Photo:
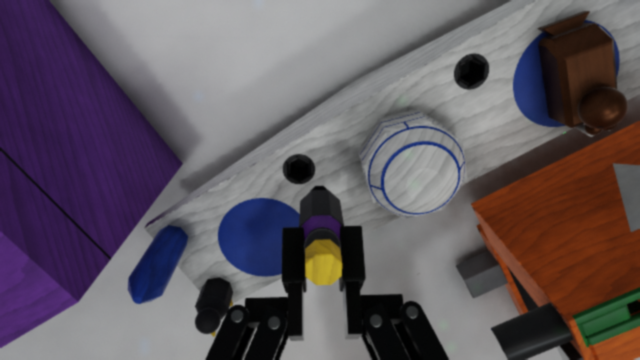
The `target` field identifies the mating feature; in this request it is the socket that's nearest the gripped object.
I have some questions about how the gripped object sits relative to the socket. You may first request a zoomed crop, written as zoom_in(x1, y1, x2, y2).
zoom_in(280, 130, 390, 240)
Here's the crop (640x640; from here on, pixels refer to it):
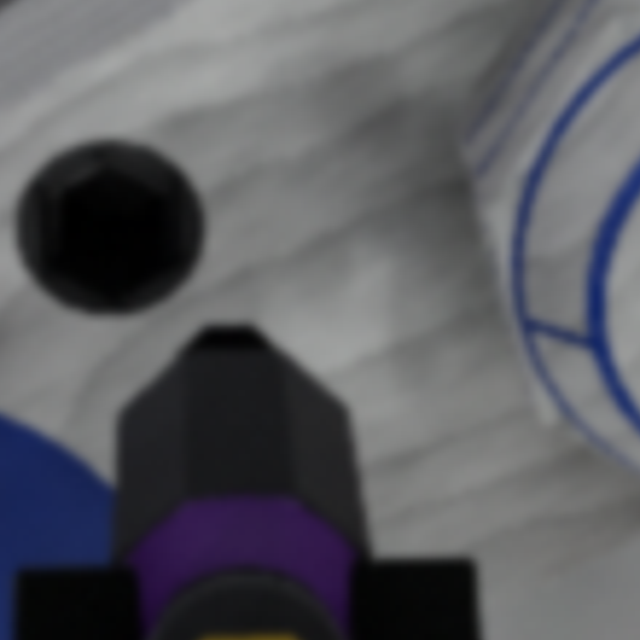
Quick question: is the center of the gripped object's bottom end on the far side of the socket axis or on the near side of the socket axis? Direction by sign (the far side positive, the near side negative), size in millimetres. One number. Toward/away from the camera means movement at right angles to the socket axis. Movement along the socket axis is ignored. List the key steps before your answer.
Leading end at (228, 360), socket at (110, 229)
Gap along the axis ≈ 20.4 mm
Pushed straight in, it lands at (220, 243)
Its miss has a component of 15.0 px to the far side
Scale that way ≈ 12.52 px/mm
Offset = 15.0 / 12.52 = 1.2 mm
Final answer: 1.2
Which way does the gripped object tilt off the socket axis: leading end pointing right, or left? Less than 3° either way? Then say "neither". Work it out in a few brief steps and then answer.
Leading end at (228, 360)
30 mm back along its center line: (241, 585)
If it were straight, that would be at (244, 593)
The difference has a component of 3.1 px left
At about 18.26 px/mm, that's 3.1 / 18.26 = 0.2 mm
Its back end leans asin(0.2 / 30) = 0° that way
Final answer: neither
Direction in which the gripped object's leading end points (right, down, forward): [-0.02, -0.38, 0.92]
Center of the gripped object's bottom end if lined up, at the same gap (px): (105, 345)
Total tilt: 1°
